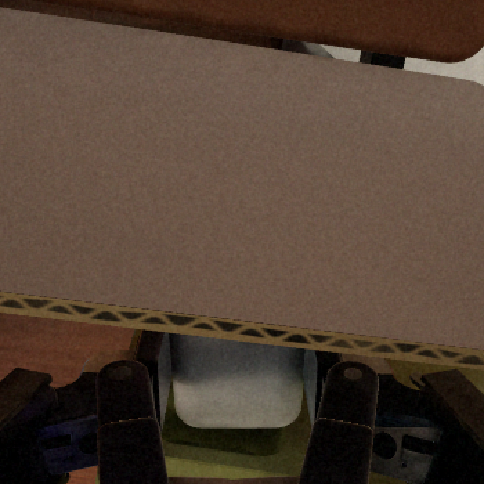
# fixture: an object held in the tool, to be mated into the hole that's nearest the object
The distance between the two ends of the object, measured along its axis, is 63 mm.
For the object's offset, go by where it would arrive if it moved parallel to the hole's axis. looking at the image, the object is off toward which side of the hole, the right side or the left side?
the right side

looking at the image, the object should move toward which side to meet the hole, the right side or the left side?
the left side

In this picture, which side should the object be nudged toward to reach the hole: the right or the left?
It should be nudged toward the left.

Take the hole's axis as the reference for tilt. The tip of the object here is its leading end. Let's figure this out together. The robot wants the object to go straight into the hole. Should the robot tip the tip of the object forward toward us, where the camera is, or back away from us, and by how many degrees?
Forward toward us, 14 degrees.

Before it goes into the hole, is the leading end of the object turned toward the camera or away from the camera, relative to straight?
away

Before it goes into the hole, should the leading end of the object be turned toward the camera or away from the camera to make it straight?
toward

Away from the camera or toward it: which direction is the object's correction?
Toward the camera.

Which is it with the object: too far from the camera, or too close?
Too far from the camera, 2.4 mm.

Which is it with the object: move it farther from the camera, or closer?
Move it closer to the camera, 2.4 mm.

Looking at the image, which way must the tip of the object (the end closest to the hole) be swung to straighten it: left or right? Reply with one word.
left
